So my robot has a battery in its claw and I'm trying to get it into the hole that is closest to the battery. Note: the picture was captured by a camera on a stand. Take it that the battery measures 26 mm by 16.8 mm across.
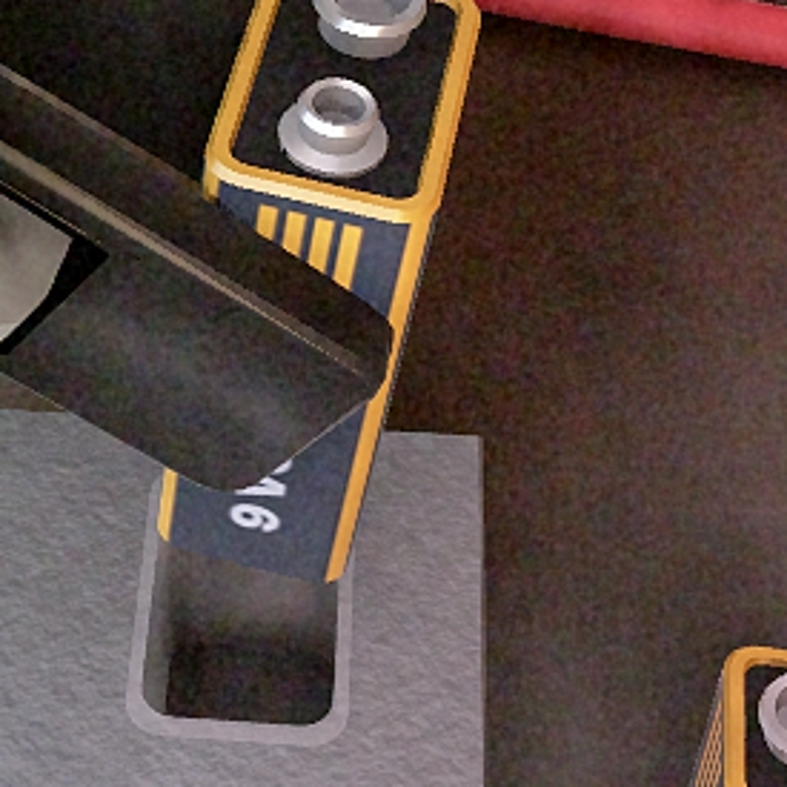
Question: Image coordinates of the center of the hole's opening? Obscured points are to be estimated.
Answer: [244, 597]
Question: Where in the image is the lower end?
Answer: [276, 452]
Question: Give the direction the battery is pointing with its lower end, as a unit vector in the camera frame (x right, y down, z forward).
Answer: [-0.07, 0.69, 0.72]
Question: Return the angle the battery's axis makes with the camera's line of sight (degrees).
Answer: 38
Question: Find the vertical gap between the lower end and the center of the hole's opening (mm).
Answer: 22.4
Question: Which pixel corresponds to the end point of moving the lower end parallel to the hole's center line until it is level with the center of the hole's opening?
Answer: [273, 597]
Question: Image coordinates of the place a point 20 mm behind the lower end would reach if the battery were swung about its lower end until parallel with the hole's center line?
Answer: [278, 299]
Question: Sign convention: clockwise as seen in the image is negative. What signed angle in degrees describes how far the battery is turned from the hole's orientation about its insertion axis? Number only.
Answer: -9
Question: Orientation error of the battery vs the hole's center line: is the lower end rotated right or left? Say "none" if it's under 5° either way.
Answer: left
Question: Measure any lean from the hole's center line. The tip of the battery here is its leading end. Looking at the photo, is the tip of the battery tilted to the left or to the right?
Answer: To the left.
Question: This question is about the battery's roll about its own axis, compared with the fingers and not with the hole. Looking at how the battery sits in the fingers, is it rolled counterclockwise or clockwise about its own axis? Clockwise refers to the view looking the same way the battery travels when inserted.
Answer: clockwise
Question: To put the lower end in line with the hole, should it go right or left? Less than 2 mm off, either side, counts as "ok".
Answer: left
